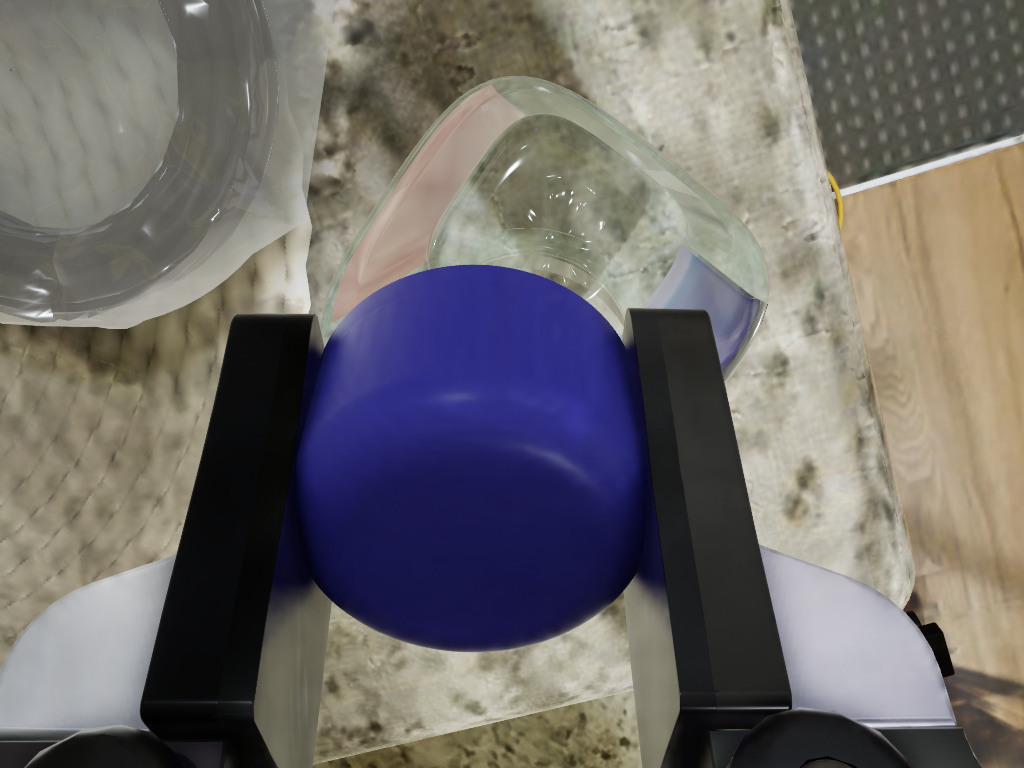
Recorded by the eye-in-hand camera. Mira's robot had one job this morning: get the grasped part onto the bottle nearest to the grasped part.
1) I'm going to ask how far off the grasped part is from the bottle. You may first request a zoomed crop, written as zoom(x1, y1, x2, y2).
zoom(220, 70, 770, 620)
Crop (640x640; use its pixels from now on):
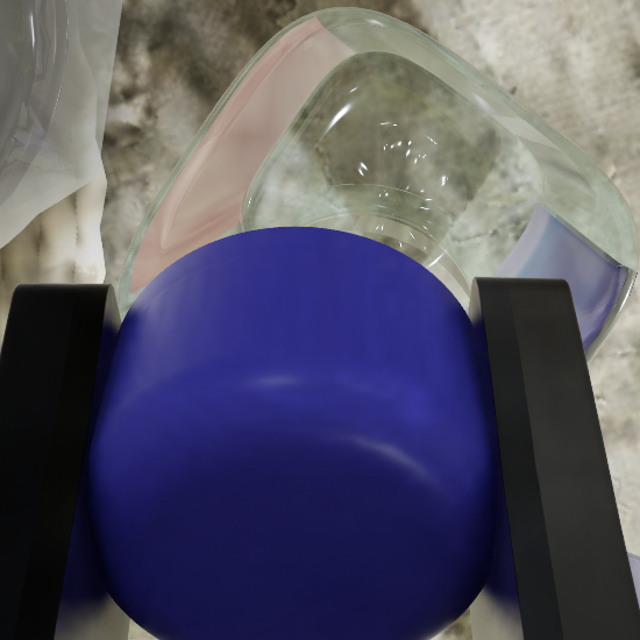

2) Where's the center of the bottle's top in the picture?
[349, 367]

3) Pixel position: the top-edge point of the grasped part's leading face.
[294, 223]

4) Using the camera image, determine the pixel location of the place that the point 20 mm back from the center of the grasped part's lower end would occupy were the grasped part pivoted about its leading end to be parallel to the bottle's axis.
[265, 468]

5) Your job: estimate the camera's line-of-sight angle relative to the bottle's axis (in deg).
14.7 deg

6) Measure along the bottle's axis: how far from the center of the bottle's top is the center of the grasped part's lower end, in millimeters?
Can't tell exactly when looking along the axis: roughly 1 to 12 mm. A side view would help.

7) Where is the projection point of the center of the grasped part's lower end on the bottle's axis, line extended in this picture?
[342, 394]

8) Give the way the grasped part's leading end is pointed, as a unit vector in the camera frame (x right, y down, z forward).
[-0.01, -0.59, 0.81]

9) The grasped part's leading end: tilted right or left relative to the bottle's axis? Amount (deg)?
Left, 4.6 deg

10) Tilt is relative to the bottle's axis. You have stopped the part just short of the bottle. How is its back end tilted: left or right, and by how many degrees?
Right, 4.6°

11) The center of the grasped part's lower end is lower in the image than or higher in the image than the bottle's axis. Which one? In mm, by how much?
Higher, 0.5 mm

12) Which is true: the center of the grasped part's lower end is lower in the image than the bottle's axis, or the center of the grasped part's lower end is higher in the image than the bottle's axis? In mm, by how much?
Higher, 0.5 mm

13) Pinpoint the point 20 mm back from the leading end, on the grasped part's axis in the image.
[293, 564]

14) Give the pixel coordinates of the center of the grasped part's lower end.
[298, 387]

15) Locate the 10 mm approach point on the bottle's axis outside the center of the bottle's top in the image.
[342, 396]

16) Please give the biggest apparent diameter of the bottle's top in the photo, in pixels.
273 px

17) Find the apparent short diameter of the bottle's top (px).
261 px

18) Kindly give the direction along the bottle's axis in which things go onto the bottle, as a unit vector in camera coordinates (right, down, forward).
[0.07, -0.24, 0.97]

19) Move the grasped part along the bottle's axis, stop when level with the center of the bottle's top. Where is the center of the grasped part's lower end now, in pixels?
[309, 361]

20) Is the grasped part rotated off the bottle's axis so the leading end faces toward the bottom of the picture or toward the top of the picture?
Up

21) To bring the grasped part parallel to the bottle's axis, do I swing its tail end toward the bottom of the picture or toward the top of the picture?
Up

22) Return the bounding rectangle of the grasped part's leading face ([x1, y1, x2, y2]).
[111, 224, 483, 520]
